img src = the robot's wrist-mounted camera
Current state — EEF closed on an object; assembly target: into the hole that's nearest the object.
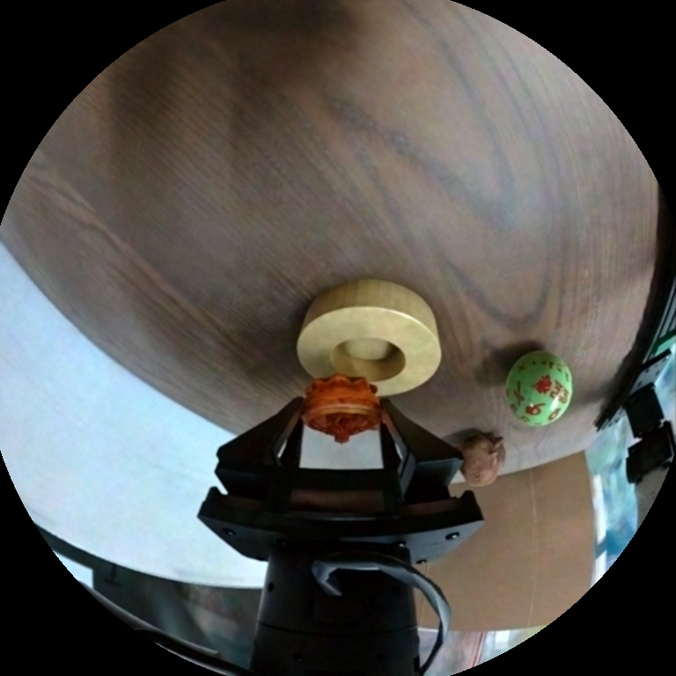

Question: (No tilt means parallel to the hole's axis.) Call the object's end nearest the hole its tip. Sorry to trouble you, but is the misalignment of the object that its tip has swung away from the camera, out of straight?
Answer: No

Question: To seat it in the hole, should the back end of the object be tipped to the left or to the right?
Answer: left

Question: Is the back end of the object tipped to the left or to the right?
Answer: right

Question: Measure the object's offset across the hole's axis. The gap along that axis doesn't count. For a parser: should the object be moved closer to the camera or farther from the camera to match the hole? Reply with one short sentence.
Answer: It should be moved closer to the camera.

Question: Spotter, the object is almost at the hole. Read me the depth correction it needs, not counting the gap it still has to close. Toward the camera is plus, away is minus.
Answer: +7.5 mm

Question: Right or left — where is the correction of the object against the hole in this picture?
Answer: Right

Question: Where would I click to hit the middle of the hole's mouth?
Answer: [368, 362]

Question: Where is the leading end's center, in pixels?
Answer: [341, 391]

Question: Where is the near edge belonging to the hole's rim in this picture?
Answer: [372, 337]

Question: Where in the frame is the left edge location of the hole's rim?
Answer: [330, 358]

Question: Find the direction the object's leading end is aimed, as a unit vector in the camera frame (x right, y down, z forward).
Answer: [0.00, -0.79, 0.61]

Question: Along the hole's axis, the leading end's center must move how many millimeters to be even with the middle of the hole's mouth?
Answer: 21.3 mm

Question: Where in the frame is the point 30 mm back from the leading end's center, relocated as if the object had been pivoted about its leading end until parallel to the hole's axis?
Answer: [335, 432]

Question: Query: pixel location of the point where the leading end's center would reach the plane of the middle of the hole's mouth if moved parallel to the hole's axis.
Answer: [345, 365]
